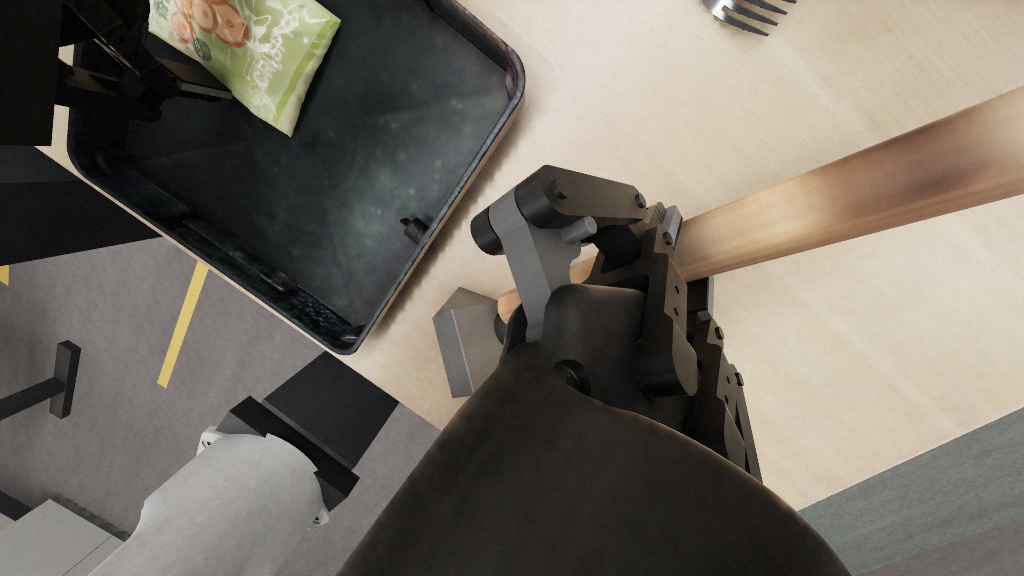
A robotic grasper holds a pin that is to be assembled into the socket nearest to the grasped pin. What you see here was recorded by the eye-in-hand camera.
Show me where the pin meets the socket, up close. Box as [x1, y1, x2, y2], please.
[440, 260, 560, 380]
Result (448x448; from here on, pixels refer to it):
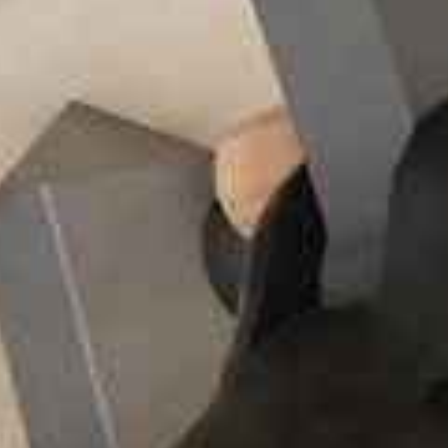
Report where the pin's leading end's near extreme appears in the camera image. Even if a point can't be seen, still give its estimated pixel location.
[214, 200]
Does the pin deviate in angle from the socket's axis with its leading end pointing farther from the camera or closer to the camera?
Farther
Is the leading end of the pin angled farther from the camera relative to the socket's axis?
Yes
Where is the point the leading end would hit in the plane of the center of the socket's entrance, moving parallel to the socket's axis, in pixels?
[229, 197]
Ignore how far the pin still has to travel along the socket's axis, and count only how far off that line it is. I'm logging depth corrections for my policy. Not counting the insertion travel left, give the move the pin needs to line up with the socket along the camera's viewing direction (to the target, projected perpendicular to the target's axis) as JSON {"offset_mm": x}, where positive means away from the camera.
{"offset_mm": 2}
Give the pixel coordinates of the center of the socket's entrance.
[259, 255]
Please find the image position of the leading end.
[263, 184]
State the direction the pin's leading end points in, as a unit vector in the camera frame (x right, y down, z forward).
[-0.64, 0.26, 0.72]
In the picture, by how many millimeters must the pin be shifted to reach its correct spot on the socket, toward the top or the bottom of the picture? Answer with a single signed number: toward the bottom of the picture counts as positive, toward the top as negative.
+13 mm
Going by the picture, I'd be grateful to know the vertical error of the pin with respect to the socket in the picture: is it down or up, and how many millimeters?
Up, 13 mm
